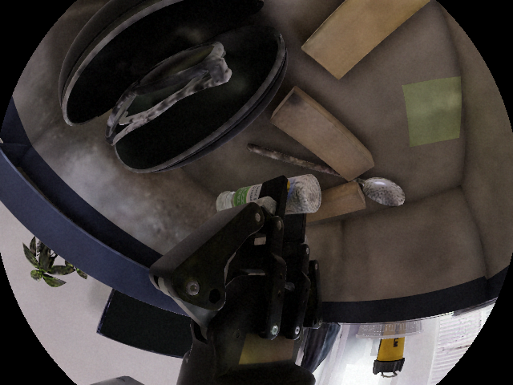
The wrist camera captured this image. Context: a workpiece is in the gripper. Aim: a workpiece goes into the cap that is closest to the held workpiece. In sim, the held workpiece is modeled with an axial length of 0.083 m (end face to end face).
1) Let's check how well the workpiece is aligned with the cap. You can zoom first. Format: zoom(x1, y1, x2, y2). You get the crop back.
zoom(210, 150, 330, 270)
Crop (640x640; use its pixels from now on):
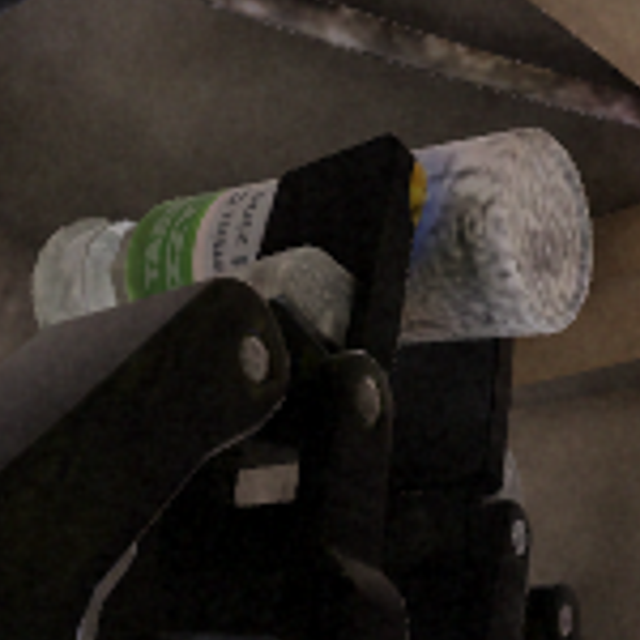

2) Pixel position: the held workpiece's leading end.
[157, 279]

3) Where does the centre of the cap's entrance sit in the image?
[137, 289]

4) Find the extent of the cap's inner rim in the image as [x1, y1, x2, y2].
[83, 223, 187, 357]

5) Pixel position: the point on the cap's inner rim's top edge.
[113, 224]

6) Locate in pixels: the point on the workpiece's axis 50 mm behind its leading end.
[365, 253]

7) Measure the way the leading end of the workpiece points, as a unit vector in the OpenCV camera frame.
[-0.71, 0.12, 0.69]

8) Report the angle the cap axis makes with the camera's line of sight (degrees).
44.2°

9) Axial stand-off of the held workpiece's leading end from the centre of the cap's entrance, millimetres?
6.2 mm

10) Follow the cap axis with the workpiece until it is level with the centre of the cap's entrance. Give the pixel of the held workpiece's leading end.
[136, 287]

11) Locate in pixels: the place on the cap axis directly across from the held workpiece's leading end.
[158, 282]

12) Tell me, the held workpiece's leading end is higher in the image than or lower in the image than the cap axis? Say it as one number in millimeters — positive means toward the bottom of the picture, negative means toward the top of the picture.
-0.5

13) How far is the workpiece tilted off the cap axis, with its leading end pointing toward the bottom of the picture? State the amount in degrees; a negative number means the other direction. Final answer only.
-8.7

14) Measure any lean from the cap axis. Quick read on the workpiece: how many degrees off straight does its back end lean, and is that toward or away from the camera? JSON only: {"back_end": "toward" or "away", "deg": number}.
{"back_end": "toward", "deg": 5.8}

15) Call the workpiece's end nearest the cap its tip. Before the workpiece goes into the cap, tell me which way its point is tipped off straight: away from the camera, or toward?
Away
